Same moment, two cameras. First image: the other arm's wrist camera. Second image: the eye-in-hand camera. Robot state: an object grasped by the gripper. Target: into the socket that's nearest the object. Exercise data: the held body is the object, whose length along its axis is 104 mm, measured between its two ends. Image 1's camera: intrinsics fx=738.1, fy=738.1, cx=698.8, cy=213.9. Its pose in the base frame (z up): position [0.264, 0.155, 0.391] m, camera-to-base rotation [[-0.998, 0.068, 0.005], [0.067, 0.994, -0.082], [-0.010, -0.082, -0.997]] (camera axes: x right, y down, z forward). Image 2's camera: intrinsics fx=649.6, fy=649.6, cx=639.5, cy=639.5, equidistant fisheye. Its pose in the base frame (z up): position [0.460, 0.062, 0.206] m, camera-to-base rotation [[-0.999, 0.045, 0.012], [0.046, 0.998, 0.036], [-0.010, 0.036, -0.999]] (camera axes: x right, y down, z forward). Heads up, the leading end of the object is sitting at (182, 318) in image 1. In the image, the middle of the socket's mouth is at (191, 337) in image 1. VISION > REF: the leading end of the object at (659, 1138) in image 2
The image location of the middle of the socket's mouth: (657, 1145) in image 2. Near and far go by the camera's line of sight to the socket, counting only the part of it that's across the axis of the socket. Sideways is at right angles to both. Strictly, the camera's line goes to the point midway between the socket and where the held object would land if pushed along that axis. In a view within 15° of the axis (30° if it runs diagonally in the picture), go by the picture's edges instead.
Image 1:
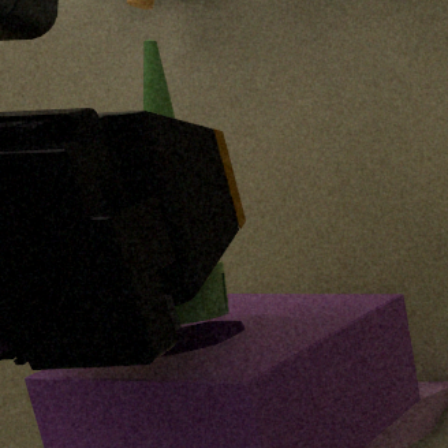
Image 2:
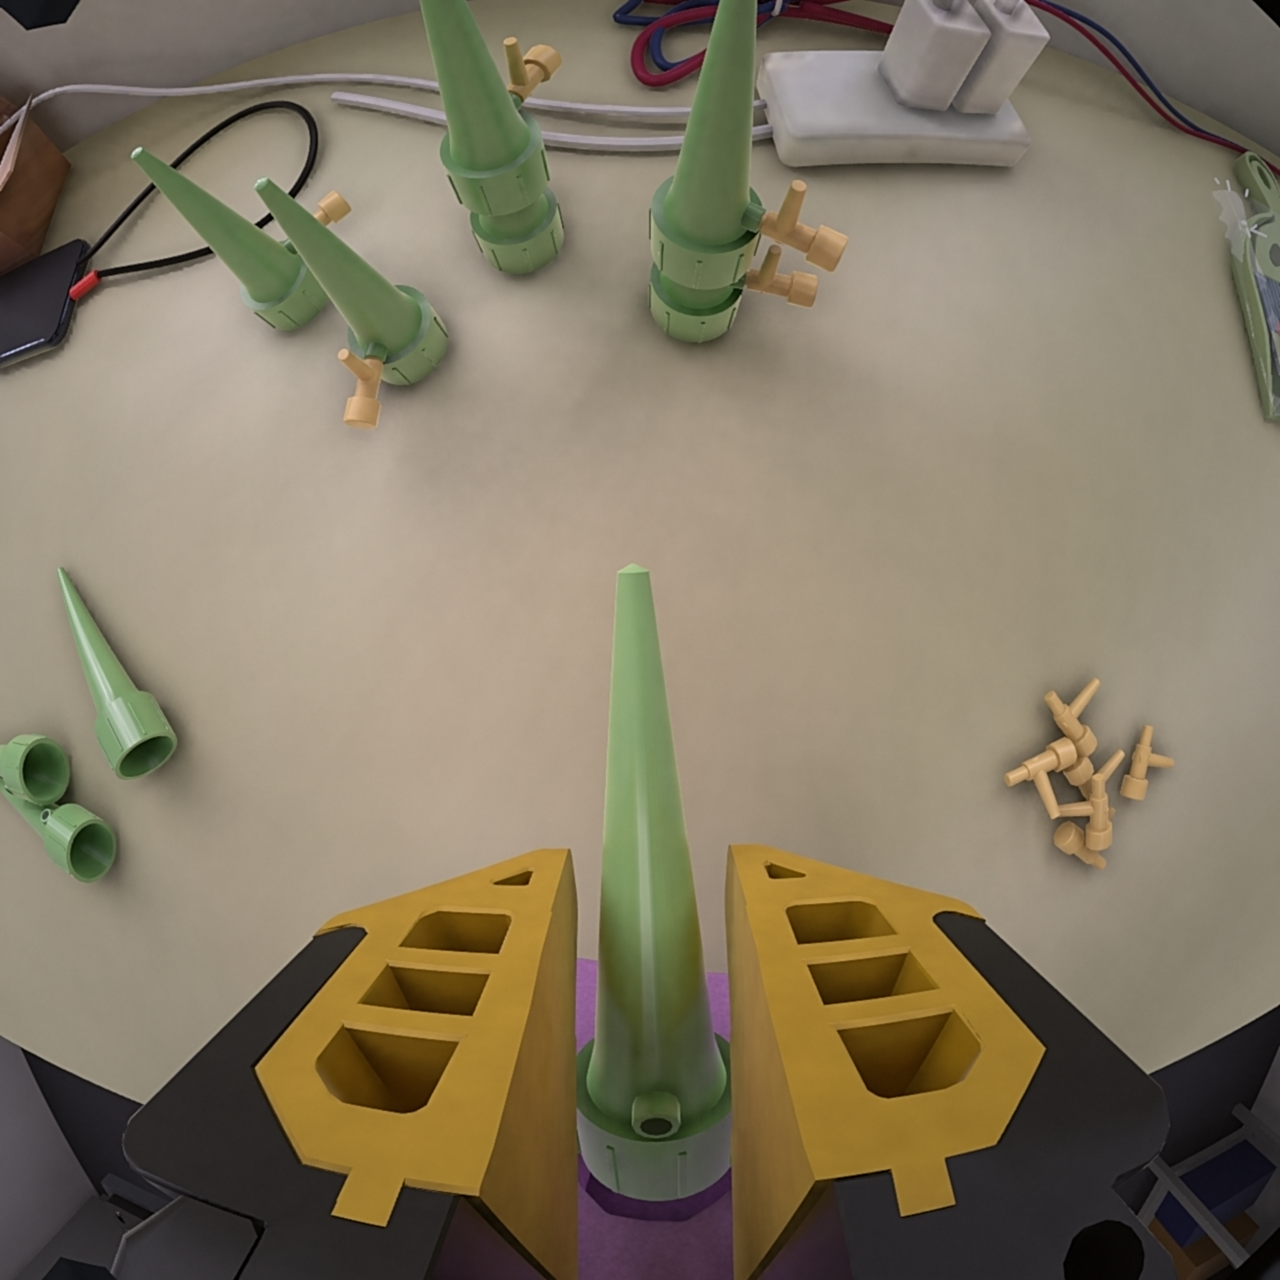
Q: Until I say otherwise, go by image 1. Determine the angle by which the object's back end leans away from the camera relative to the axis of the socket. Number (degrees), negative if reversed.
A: 6

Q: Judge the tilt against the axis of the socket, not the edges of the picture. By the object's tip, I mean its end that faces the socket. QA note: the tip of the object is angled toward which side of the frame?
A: Left

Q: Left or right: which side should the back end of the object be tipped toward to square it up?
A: Left

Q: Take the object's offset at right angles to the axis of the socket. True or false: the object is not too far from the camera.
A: True

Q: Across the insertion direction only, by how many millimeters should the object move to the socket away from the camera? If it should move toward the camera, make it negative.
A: +2.5 mm
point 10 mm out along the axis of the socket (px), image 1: (185, 312)
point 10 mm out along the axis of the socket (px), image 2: (656, 1123)
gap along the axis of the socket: 0.86 cm
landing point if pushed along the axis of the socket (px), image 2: (660, 1155)
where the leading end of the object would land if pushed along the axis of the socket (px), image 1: (187, 340)
